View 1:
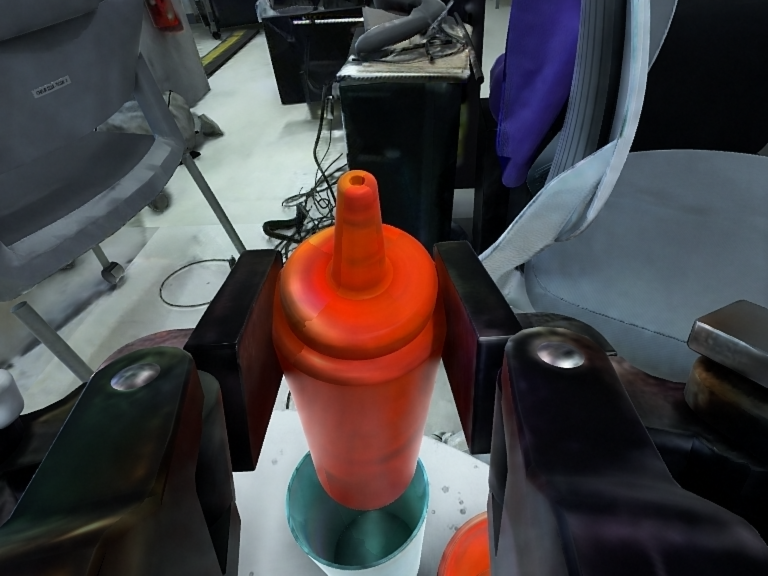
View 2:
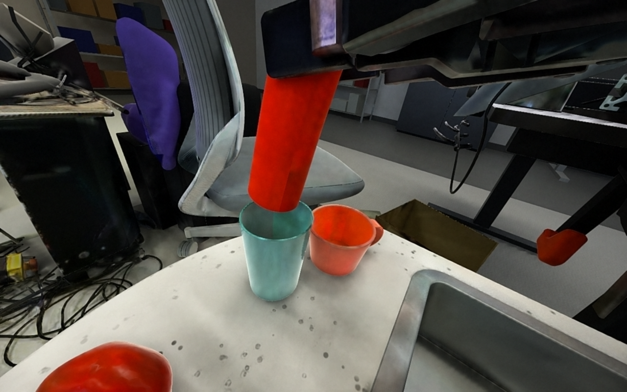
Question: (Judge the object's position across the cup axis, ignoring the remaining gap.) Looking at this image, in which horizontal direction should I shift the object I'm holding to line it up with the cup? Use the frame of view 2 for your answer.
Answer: To the right.
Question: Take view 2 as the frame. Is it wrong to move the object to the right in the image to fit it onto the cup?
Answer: No
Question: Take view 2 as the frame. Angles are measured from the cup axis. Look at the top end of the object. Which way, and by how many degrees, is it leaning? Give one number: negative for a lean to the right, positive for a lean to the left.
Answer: -15°
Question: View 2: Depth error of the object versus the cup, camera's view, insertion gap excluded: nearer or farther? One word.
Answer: farther
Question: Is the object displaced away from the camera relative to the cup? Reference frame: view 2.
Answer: Yes
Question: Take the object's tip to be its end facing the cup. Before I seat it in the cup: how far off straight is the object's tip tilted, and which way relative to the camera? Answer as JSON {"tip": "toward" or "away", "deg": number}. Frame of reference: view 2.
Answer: {"tip": "away", "deg": 3}
